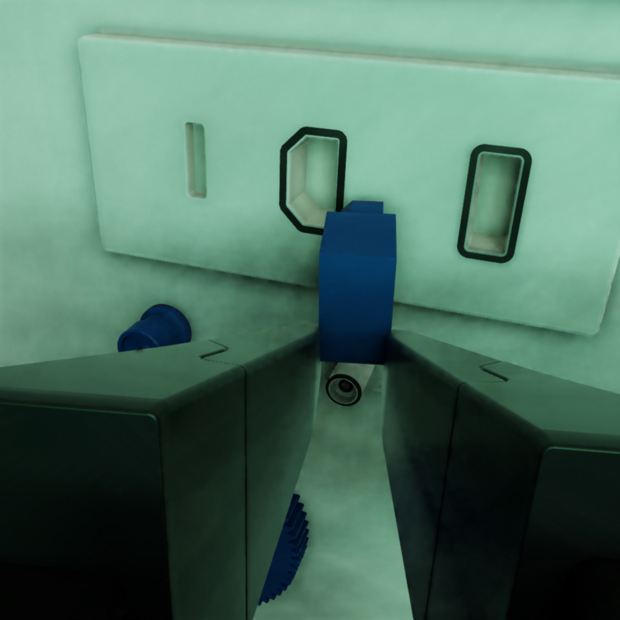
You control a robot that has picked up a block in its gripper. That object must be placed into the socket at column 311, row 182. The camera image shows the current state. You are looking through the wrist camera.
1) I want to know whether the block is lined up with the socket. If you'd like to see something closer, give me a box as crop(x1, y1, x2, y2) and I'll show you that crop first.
crop(220, 100, 550, 430)
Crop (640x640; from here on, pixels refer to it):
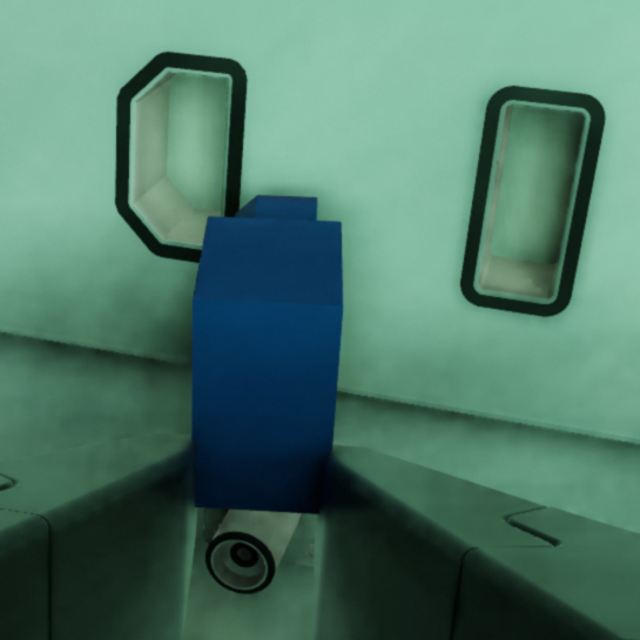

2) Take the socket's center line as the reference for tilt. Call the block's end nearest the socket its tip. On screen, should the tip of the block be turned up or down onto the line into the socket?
down

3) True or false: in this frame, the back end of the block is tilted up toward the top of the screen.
False

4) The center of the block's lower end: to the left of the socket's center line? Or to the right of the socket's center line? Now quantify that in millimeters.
13 mm right

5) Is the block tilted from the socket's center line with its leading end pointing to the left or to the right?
left

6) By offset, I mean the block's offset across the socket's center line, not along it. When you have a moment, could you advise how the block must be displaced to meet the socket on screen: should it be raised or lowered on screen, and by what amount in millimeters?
Raised, 8 mm

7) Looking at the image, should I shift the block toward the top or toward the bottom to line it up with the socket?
Shift it toward the top of the image.
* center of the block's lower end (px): [273, 271]
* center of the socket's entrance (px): [177, 160]
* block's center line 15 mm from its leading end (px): [268, 345]
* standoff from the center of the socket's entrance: 10 mm
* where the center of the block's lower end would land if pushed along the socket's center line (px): [295, 240]
